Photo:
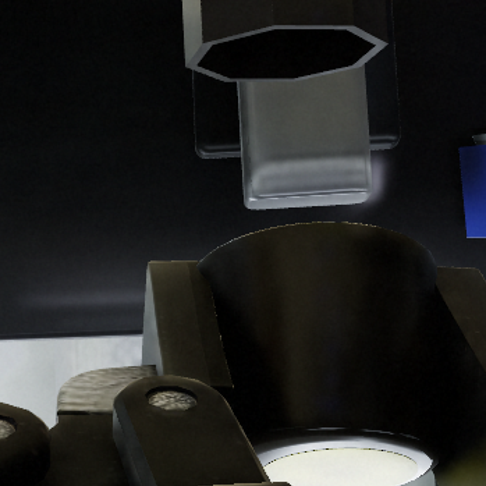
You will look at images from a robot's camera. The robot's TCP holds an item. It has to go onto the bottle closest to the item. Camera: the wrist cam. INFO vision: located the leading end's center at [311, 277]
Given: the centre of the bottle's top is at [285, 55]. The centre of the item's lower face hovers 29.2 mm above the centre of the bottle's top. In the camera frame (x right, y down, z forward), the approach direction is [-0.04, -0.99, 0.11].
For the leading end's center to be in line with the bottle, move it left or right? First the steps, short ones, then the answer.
Leading end at [311, 277], bottle at [285, 55]
Gap along the axis ≈ 29.2 mm
Pushed straight on, it lands at [298, 62]
Its miss has a component of 13.5 px right
Scale that way ≈ 7.63 px/mm
Offset = 13.5 / 7.63 = 1.8 mm
So: Left

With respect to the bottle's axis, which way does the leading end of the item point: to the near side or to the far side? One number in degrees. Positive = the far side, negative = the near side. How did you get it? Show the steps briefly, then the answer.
If it were straight, the item would be seen about 83° from end-on
It's seen about 65° from end-on
Its back end leans 83 - 65 = 18° to the near side, so its leading end points to the far side
So: 18

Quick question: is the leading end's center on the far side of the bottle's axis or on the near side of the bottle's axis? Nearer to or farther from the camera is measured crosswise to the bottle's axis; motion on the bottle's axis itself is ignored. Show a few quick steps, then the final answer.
Leading end at [311, 277], bottle at [285, 55]
Gap along the axis ≈ 29.2 mm
Pushed straight on, it lands at [298, 62]
Its miss has a component of 8.4 px to the far side
Scale that way ≈ 2.12 px/mm
Offset = 8.4 / 2.12 = 4.0 mm
So: Far side
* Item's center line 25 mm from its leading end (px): [323, 458]
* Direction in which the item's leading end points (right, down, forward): [0.02, -0.91, 0.42]
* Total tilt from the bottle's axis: 19°
